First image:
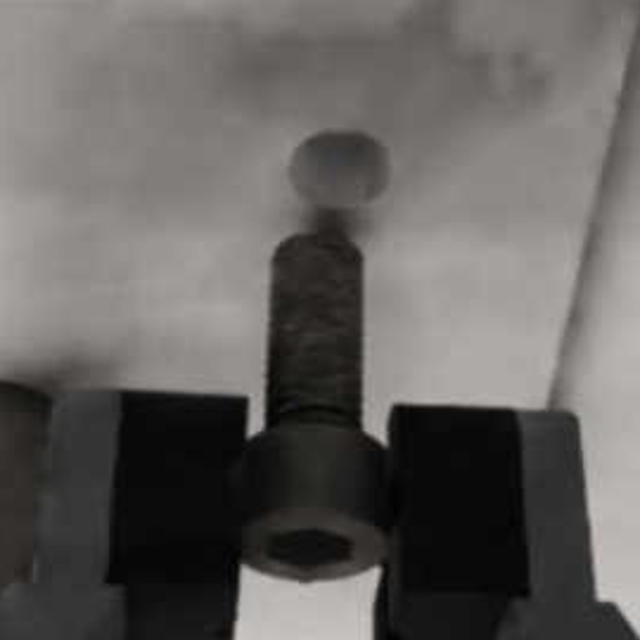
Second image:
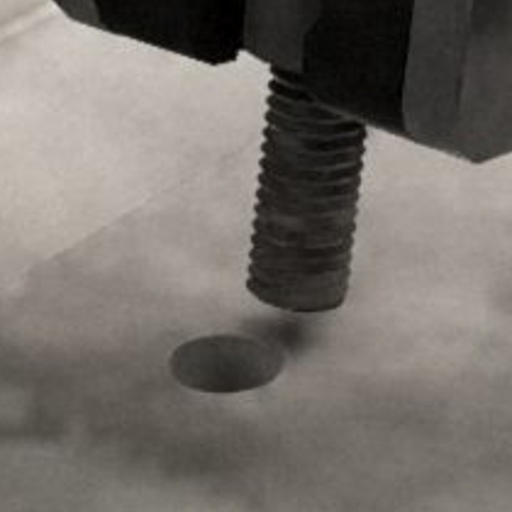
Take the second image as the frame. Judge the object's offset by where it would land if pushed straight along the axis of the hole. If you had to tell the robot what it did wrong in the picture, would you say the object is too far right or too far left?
I'd say it's too far right.
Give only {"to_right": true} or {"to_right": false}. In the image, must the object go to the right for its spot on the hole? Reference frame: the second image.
{"to_right": false}
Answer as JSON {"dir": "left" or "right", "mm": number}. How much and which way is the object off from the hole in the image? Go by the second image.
{"dir": "right", "mm": 6}
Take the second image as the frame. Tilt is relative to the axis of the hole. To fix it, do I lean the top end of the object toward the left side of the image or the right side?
Left side
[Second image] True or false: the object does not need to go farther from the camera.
True
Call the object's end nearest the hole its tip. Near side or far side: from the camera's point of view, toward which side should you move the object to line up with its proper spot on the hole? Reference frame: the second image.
Near side
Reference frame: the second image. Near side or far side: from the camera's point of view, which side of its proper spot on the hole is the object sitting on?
Far side
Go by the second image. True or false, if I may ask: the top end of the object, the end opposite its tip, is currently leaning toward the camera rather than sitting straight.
False
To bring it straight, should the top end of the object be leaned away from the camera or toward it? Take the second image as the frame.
Lean it 8 degrees toward the camera.
